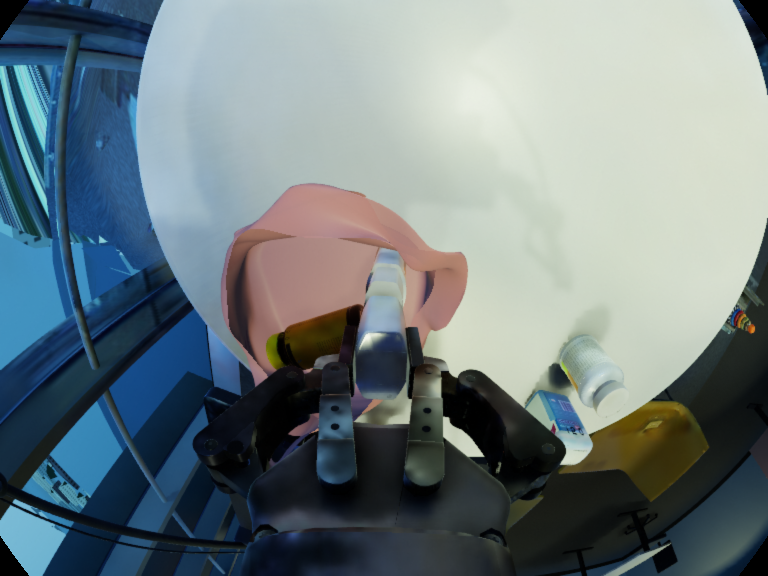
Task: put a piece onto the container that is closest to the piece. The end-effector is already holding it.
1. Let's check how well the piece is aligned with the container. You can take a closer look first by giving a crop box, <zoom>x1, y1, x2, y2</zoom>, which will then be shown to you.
<zoom>310, 270, 450, 410</zoom>
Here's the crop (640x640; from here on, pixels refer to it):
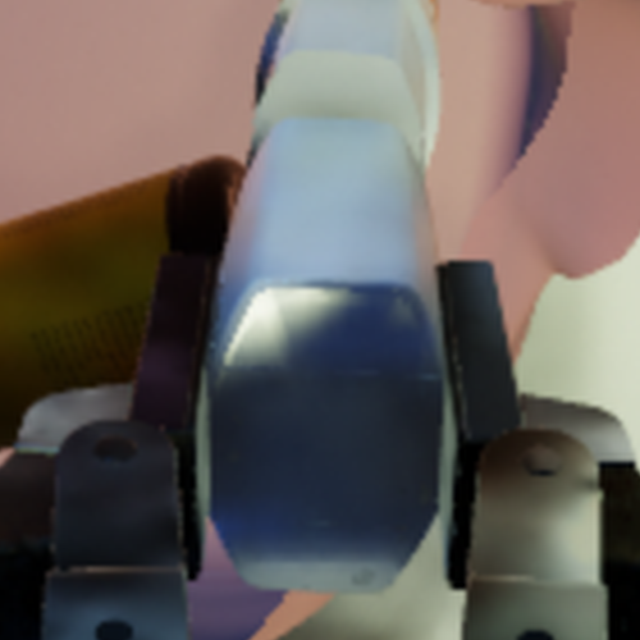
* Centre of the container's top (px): x=334, y=184
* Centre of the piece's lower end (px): x=331, y=264
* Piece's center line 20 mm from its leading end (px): x=328, y=339
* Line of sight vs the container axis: 28°
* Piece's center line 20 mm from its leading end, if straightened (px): x=319, y=341
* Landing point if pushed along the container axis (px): x=333, y=249
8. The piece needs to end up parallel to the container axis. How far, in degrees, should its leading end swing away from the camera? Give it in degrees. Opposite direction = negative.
-2
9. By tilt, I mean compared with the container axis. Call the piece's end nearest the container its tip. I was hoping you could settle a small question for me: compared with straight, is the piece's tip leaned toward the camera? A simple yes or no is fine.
No
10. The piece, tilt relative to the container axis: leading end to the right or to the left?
Left
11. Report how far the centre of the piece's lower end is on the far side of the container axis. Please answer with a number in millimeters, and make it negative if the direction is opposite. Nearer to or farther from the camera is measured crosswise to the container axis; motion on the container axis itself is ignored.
11
